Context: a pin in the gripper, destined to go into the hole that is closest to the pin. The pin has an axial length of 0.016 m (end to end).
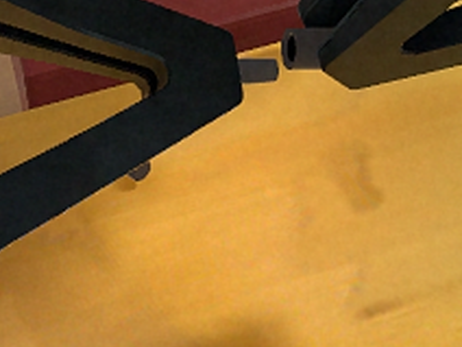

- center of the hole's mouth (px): [289, 49]
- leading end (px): [274, 70]
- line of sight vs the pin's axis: 68 degrees
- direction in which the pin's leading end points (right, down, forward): [0.95, -0.09, 0.31]
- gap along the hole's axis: 3.8 mm
